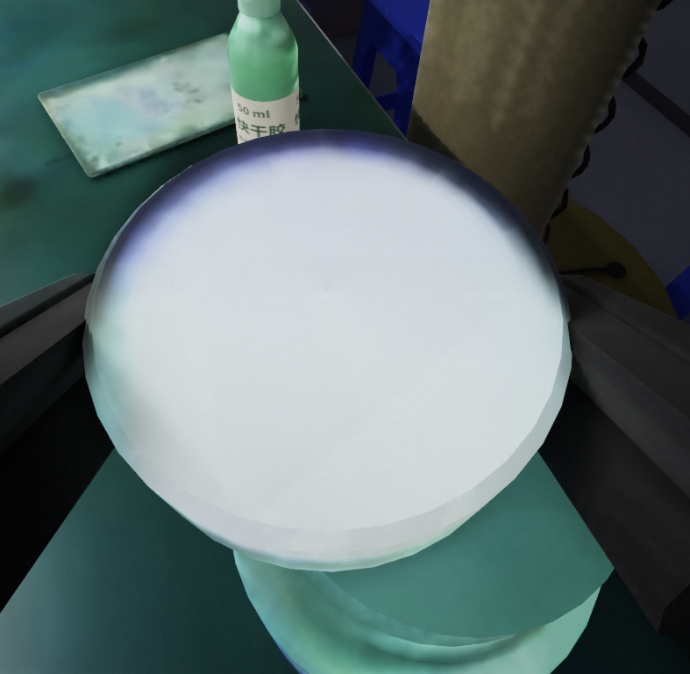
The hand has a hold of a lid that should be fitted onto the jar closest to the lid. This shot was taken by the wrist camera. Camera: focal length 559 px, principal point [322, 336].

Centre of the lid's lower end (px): [326, 356]
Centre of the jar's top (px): [448, 429]
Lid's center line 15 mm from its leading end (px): [326, 308]
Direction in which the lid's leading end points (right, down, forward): [0.01, 0.48, 0.88]
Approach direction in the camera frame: [-0.02, 0.54, 0.84]
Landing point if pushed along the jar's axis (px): [326, 370]
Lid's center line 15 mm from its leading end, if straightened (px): [329, 303]
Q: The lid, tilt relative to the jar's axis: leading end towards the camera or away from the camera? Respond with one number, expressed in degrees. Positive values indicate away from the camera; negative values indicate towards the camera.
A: 4
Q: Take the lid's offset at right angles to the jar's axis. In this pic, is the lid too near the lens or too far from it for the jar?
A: Too far
